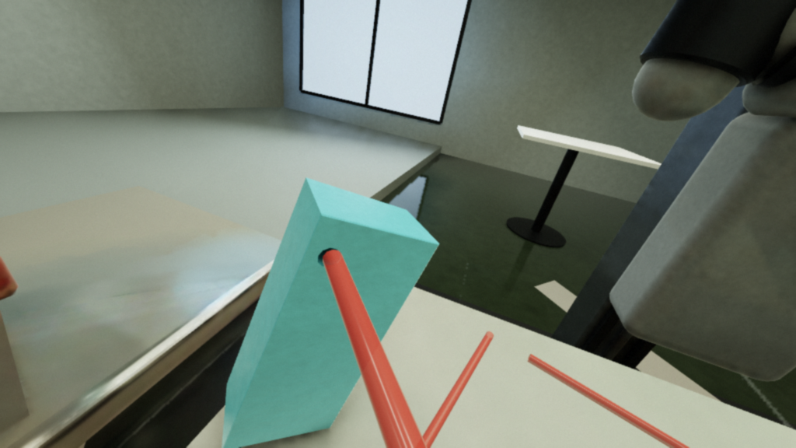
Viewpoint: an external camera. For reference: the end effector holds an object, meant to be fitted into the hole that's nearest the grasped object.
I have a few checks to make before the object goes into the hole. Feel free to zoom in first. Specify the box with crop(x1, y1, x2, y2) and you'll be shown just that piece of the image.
crop(260, 200, 400, 340)
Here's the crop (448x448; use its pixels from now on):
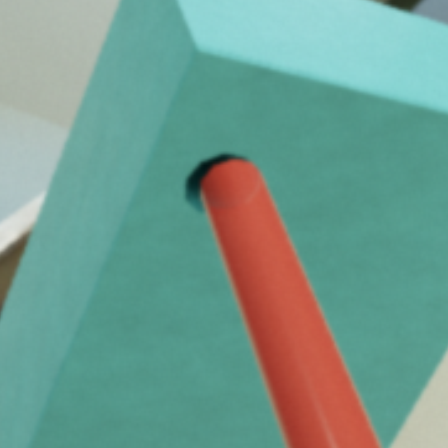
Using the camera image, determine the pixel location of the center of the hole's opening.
(221, 184)
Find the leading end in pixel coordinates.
(231, 184)
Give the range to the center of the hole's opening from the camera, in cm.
8.4 cm
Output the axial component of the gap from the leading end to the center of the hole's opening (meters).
0.0033
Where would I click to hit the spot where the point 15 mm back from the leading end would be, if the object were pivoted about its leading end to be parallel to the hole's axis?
(275, 300)
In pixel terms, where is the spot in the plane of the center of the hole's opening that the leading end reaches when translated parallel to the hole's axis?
(223, 163)
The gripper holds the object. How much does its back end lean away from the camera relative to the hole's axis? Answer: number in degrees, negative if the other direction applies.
1.5
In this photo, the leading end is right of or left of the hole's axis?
right
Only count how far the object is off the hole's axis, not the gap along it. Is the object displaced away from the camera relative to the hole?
No
